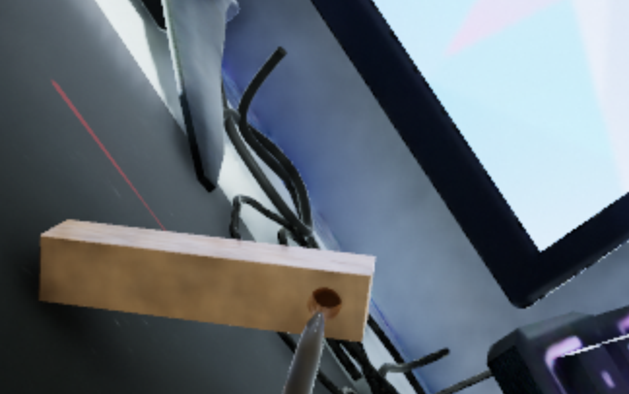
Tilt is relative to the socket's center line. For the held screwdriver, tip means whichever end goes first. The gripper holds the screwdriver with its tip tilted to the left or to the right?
The tip is tilted to the right.
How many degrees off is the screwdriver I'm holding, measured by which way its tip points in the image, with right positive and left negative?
3°
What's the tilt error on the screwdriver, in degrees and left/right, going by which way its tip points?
3° right
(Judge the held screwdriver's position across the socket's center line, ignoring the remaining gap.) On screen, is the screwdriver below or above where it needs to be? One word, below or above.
above
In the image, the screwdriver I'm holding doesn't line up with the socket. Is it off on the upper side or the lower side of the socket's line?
upper
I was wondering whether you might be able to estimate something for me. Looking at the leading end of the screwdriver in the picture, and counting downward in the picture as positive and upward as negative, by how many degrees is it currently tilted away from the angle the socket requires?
-18°
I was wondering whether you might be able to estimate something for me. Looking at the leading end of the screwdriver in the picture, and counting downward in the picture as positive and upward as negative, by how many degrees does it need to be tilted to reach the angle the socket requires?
+18°
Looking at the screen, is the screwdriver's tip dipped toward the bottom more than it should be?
No
